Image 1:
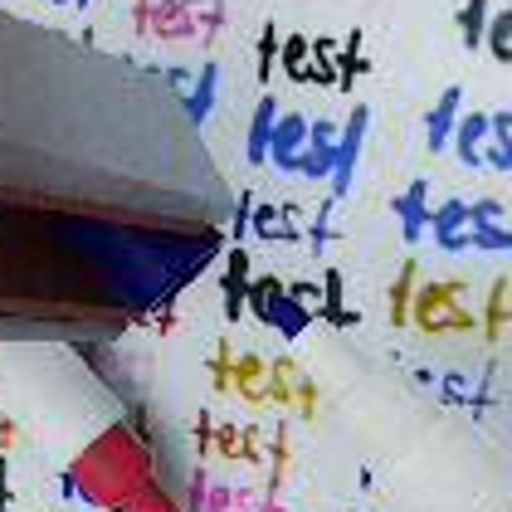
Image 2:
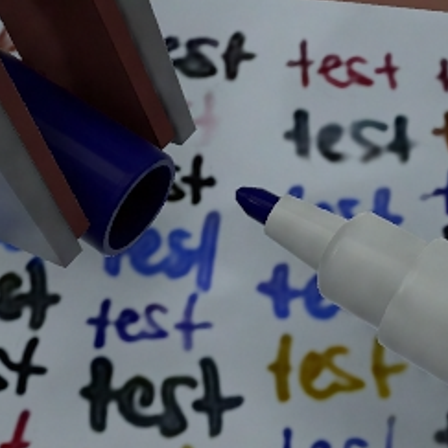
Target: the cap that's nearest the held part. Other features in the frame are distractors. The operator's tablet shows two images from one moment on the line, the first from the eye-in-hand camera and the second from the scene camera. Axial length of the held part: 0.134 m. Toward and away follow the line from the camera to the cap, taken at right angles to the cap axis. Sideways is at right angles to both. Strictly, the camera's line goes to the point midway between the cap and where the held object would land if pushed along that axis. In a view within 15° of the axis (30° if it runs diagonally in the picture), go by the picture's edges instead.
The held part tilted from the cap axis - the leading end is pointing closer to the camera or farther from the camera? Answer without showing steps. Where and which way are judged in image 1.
farther
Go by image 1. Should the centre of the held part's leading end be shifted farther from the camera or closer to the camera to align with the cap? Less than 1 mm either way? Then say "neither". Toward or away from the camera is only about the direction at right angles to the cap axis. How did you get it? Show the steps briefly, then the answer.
Image 1: leading end at (267, 292), cap at (185, 280)
Image 2: leading end at (235, 190), cap at (140, 207)
Let g be the gap along the axis, d the offset away from image 1's camera, and s the offset to the right in image 1
s ≈ 6.9 mm
In image 1 it looks 8.4 mm out along the axis: 0.99 g + 0.11 d = 8.4
In image 2 it looks -9.1 mm across the axis (down is positive): 0.8 d - 0.6 s = -9.1
Solving: g = 9.2 mm, d = -6.2 mm
So: farther
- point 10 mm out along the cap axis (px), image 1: (235, 334)
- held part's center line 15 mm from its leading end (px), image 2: (329, 244)
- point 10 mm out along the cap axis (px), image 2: (198, 247)
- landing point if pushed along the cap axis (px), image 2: (181, 155)
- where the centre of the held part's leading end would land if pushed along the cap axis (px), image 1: (220, 240)
